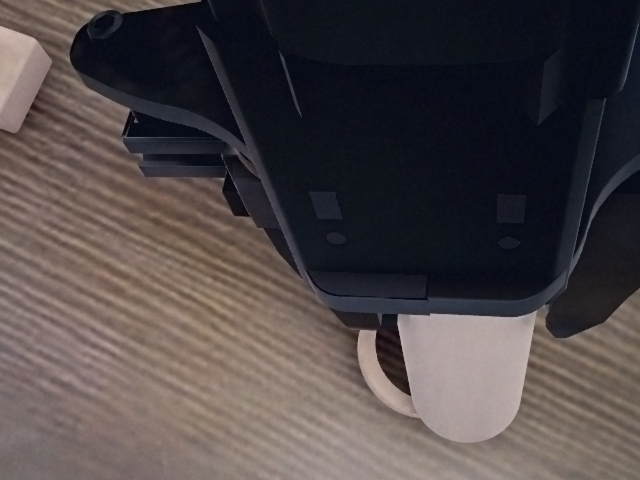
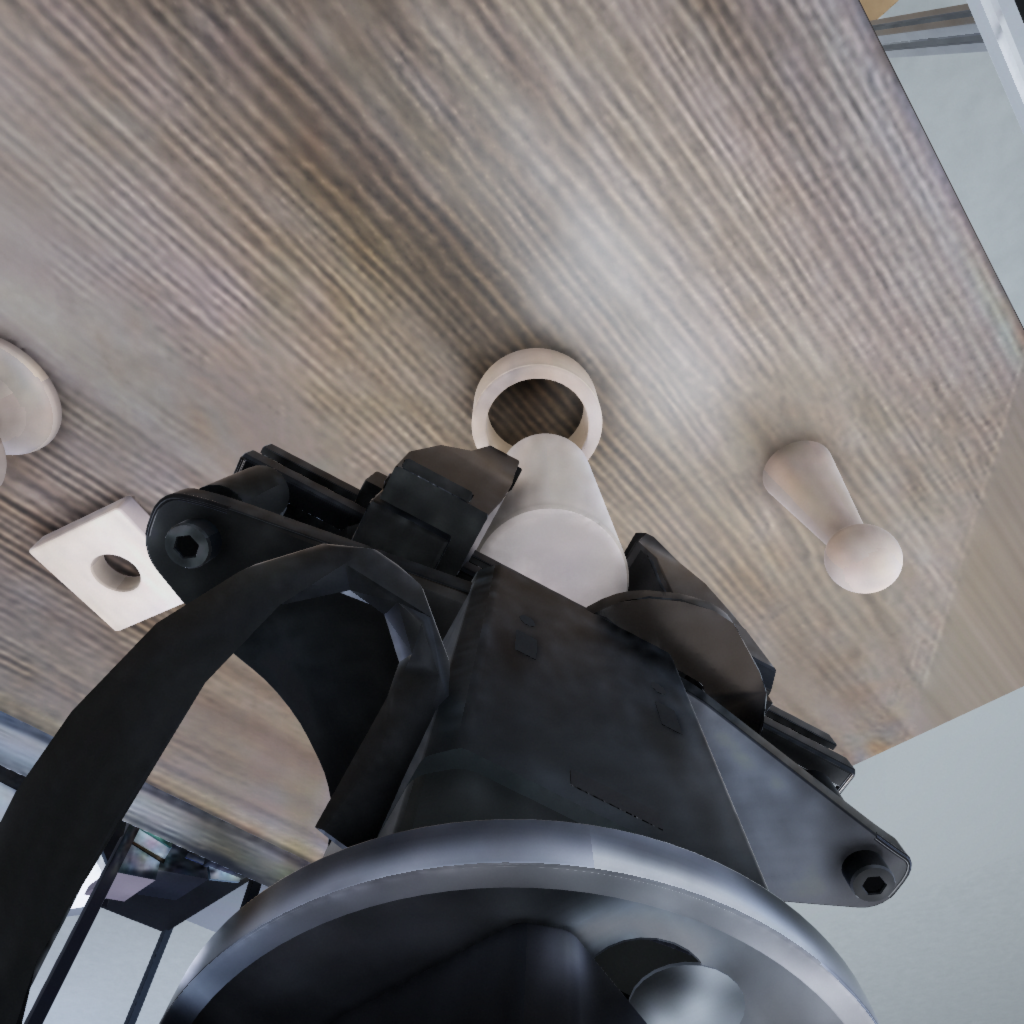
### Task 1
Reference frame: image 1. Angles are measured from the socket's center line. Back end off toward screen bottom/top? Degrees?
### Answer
Toward screen top, 16°

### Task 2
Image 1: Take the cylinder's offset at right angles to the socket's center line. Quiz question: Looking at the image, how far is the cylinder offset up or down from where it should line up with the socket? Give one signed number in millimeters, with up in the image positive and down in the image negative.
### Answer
-13 mm

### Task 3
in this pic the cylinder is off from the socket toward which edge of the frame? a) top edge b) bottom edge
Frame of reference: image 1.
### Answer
b

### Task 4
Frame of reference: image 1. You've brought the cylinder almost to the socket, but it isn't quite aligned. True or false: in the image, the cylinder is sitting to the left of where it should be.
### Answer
False

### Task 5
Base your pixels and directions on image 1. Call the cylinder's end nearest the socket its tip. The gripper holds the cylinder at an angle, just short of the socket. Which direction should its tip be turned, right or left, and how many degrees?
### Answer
Left, 9 degrees

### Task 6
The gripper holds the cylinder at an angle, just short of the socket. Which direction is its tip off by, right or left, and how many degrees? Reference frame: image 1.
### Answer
Right, 9 degrees

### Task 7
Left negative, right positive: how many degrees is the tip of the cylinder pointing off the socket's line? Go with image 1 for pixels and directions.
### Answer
9°
